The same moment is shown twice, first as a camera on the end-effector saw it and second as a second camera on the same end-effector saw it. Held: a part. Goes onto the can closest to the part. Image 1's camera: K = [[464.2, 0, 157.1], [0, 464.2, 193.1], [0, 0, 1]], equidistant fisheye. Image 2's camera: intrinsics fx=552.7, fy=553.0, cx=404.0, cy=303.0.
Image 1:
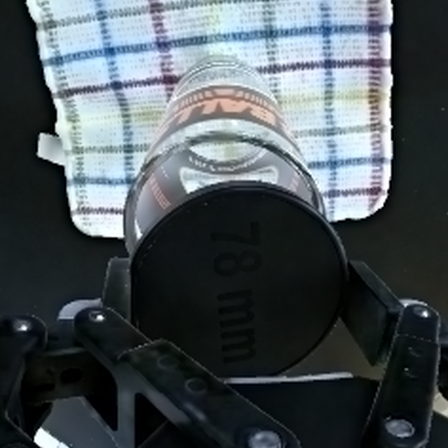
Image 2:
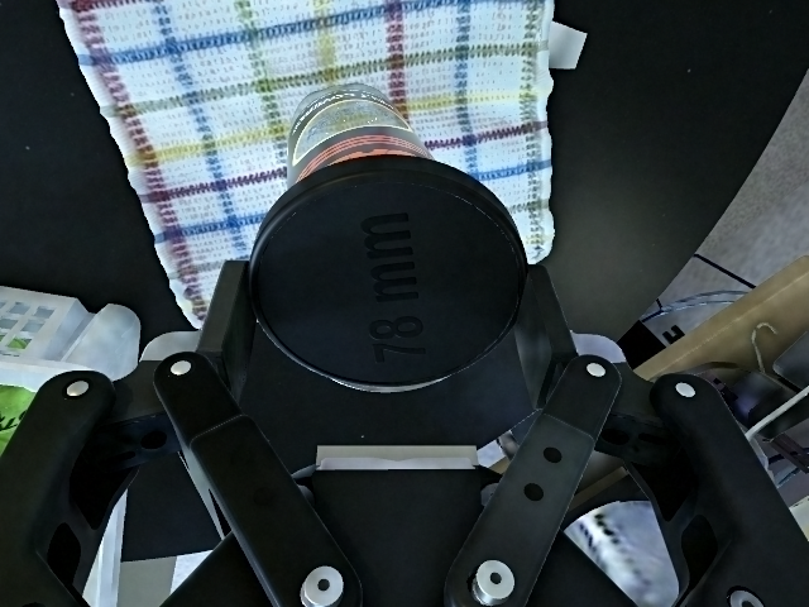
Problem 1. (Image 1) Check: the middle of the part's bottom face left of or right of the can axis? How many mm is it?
4.0 mm right
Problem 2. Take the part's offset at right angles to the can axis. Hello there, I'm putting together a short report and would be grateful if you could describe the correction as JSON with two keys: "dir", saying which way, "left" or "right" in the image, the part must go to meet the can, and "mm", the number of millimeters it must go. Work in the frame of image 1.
{"dir": "left", "mm": 4.0}
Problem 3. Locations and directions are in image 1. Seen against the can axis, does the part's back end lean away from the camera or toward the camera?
toward
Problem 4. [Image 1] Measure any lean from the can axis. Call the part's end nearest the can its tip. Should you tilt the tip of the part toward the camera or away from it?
toward
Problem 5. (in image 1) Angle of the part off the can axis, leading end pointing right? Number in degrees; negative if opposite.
-9
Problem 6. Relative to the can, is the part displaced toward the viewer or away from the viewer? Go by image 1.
Away from the viewer
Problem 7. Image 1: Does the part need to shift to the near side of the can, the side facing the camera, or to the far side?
near
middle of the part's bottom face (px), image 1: [237, 286]
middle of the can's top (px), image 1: [224, 232]
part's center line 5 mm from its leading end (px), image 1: [239, 293]
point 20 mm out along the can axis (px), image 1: [224, 263]
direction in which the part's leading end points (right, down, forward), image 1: [-0.01, -0.26, 0.96]
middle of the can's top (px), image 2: [401, 304]
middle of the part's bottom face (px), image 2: [389, 277]
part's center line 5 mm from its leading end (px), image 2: [389, 288]
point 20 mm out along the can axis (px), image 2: [412, 339]
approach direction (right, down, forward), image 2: [-0.17, -0.52, 0.84]
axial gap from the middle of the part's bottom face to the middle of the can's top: 10.7 mm
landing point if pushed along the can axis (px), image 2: [383, 261]
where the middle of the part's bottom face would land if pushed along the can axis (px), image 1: [236, 270]
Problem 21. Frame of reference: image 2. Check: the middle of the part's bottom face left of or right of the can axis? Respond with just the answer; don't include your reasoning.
left
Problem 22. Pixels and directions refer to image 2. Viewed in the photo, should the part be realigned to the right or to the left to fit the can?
Right
